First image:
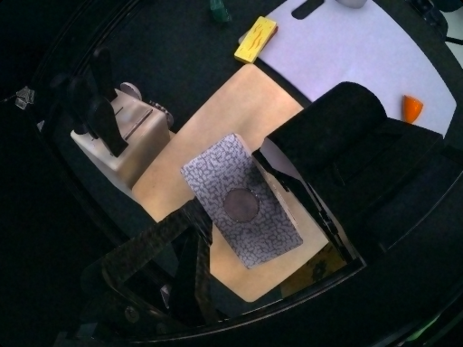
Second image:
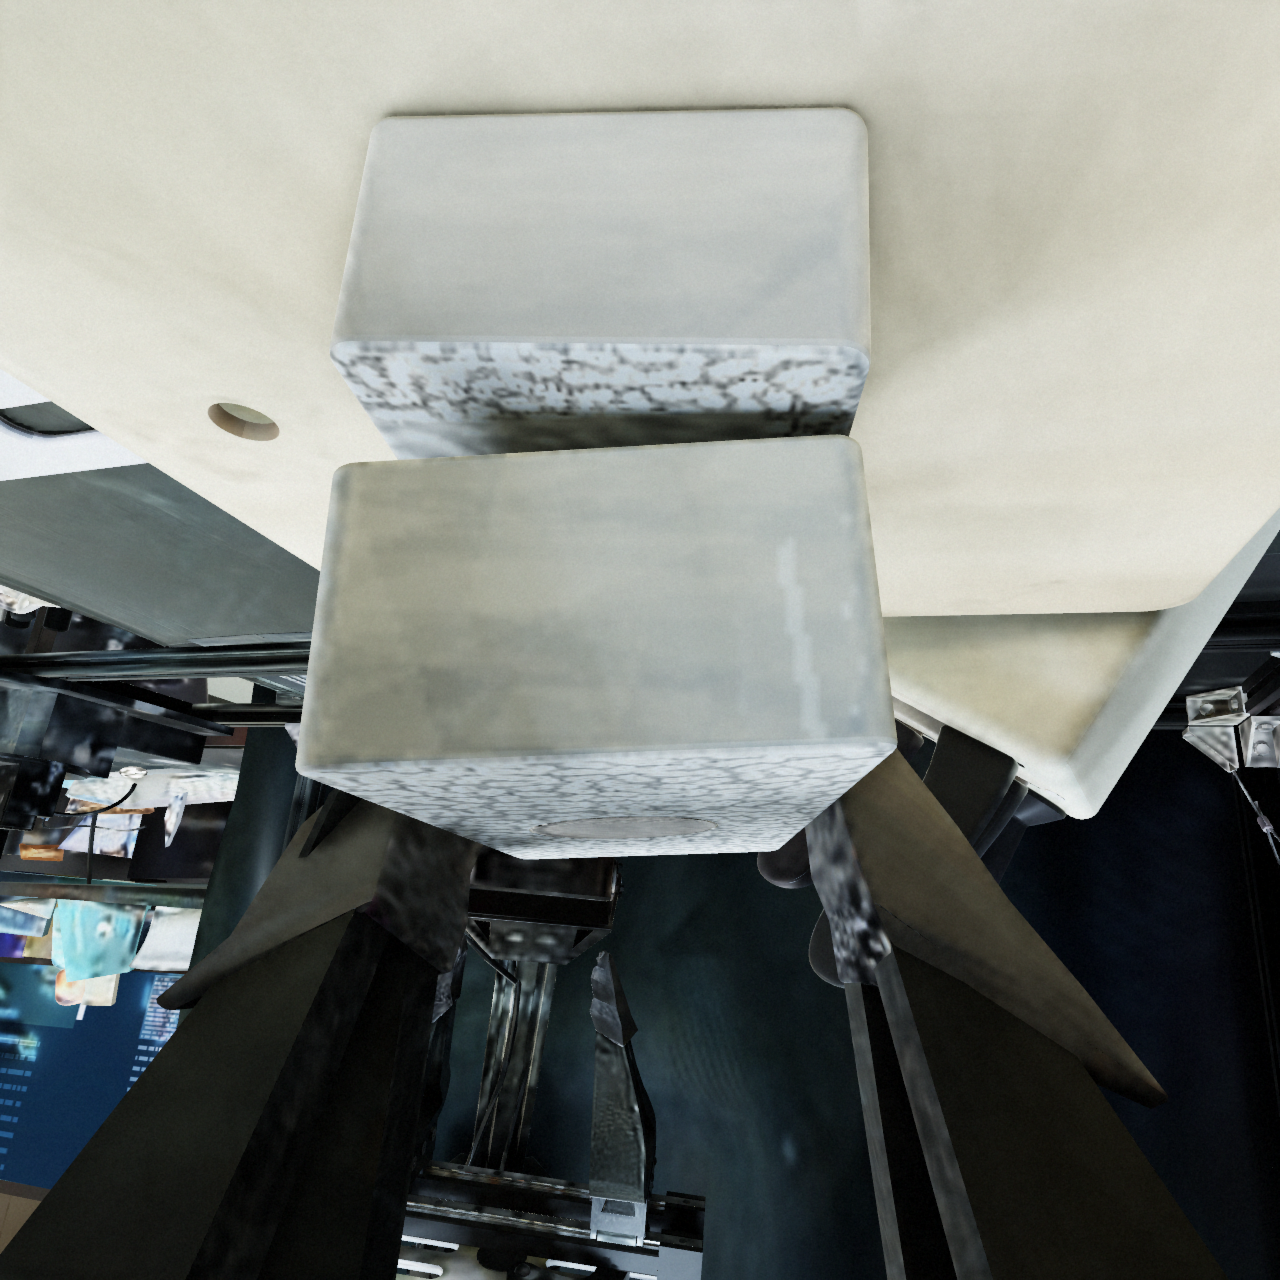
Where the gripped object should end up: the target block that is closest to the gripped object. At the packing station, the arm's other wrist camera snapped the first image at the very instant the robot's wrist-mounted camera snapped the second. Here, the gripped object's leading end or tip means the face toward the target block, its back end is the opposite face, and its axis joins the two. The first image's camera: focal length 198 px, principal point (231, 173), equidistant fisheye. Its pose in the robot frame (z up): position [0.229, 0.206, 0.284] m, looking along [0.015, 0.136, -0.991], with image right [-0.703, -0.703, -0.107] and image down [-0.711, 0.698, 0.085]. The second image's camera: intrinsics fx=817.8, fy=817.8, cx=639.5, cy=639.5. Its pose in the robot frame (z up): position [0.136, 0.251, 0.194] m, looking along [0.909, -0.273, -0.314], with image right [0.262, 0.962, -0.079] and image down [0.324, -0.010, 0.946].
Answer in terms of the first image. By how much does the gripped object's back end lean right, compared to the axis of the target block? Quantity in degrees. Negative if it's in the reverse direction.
-5
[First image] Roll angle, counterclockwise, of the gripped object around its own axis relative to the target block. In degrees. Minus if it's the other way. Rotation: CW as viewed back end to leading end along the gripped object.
-1
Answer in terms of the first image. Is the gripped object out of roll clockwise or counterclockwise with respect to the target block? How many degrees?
Clockwise, 1°
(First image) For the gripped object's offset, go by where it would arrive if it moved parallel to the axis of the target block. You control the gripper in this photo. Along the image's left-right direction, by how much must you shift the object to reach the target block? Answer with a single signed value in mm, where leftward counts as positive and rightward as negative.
-1.5 mm
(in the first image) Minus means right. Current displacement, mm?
1.5 mm
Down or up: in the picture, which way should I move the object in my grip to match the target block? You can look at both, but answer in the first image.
down
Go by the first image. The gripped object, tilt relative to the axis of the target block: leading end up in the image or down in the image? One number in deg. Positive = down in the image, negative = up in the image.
-4
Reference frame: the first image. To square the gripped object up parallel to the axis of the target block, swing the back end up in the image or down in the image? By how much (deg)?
Up, 4°
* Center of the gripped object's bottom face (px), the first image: (246, 197)
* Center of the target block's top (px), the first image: (248, 199)
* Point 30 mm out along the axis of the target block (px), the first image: (247, 212)
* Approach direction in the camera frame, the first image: [0.11, -0.09, 0.99]
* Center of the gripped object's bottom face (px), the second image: (627, 626)
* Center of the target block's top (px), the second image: (631, 568)
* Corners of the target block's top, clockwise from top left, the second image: (303, 337), (884, 347), (781, 674), (527, 660)
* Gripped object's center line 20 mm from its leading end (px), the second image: (632, 816)
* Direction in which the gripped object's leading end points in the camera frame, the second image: [-0.03, -0.94, 0.33]
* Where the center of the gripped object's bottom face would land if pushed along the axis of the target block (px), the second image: (631, 579)
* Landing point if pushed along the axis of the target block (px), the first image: (246, 195)
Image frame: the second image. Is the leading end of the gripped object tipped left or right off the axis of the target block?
Left
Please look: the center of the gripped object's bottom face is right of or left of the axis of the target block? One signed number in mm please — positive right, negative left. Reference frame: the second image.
0.1
